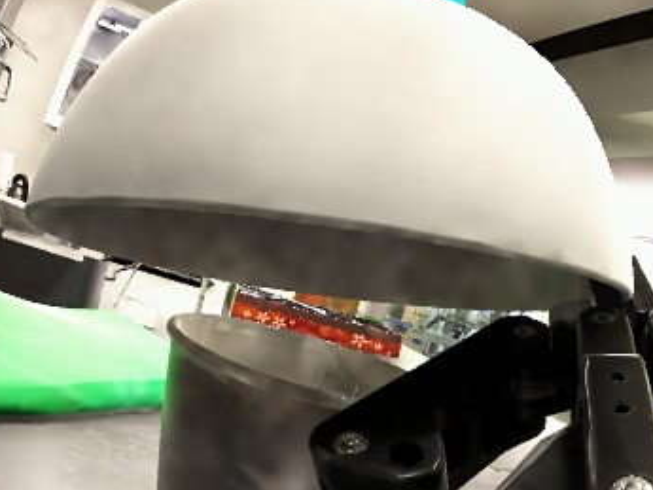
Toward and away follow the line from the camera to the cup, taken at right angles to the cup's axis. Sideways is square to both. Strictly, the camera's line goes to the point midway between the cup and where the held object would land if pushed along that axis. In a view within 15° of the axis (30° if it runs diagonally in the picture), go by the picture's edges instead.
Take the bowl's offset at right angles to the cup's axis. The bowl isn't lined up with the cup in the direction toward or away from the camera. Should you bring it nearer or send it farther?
Farther

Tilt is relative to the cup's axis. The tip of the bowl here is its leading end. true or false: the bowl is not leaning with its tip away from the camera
true

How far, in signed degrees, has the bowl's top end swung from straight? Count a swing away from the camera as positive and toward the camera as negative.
+7°

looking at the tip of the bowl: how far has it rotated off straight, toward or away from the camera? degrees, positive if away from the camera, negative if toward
-7°

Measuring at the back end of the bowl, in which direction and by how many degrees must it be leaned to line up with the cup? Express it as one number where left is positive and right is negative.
-9°

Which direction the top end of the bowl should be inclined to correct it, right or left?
It should be inclined to the right.
